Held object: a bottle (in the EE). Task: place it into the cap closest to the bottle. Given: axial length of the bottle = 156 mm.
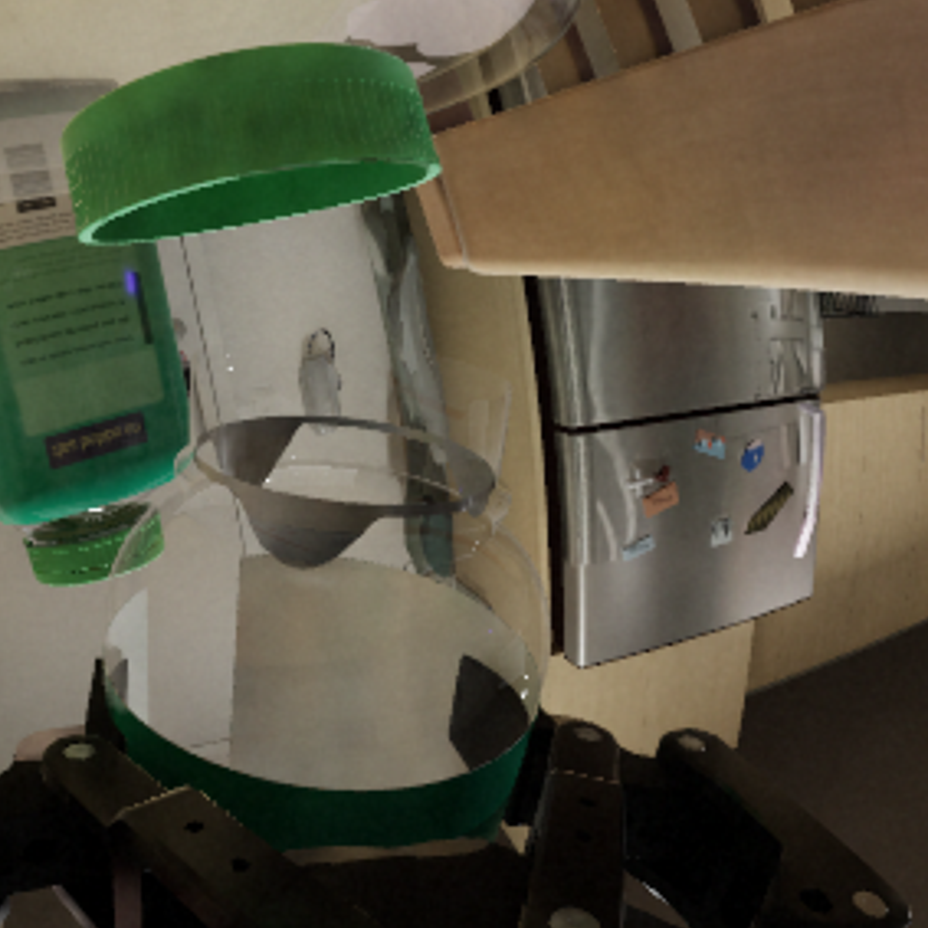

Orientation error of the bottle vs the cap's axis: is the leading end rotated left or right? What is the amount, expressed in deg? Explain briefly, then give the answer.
Leading end at (352, 363)
50 mm back along its center line: (325, 641)
If it were straight, that would be at (390, 651)
The difference has a component of 62.9 px left
At about 5.57 px/mm, that's 62.9 / 5.57 = 11.3 mm
Its tail end leans asin(11.3 / 50) = 13° that way, so its leading end points right
Final answer: Right, 13°
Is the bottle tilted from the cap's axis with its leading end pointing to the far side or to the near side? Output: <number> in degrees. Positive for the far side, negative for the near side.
-5
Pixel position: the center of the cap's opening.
(258, 200)
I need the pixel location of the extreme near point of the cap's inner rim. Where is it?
(244, 174)
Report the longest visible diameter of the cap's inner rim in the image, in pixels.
345 px
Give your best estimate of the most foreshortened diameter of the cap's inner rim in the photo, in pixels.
47 px
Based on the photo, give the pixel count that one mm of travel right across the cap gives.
6.2
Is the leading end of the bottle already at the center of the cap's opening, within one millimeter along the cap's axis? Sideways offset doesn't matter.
No
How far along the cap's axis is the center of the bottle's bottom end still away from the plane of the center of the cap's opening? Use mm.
28.8 mm
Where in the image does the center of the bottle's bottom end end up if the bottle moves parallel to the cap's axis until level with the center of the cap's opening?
(317, 184)
